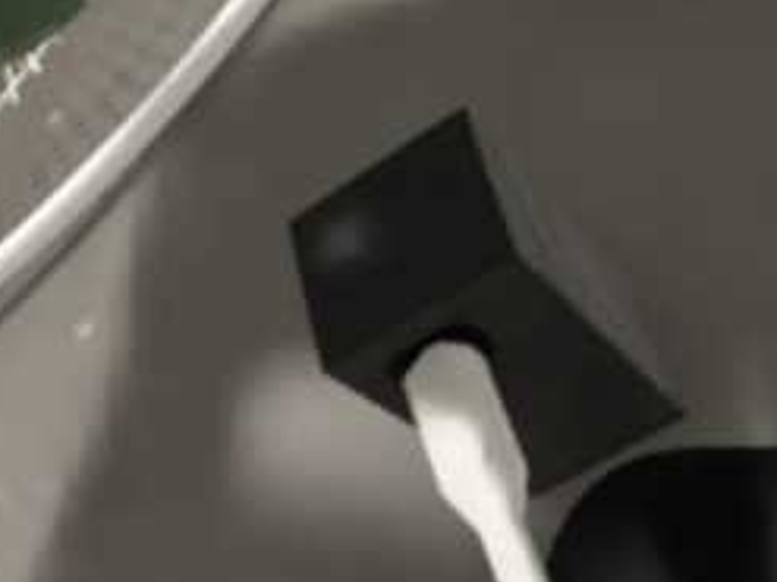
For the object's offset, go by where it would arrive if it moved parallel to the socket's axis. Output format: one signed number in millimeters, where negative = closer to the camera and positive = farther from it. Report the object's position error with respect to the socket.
-5.6

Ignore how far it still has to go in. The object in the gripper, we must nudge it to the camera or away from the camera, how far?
Away from the camera, 5.6 mm.

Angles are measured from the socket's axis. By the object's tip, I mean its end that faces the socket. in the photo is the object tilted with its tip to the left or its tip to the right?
left

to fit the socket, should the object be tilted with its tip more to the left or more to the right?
right

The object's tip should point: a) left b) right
b

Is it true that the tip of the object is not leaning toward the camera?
Yes

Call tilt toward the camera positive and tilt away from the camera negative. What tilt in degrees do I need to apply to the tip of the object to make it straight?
+2.1°
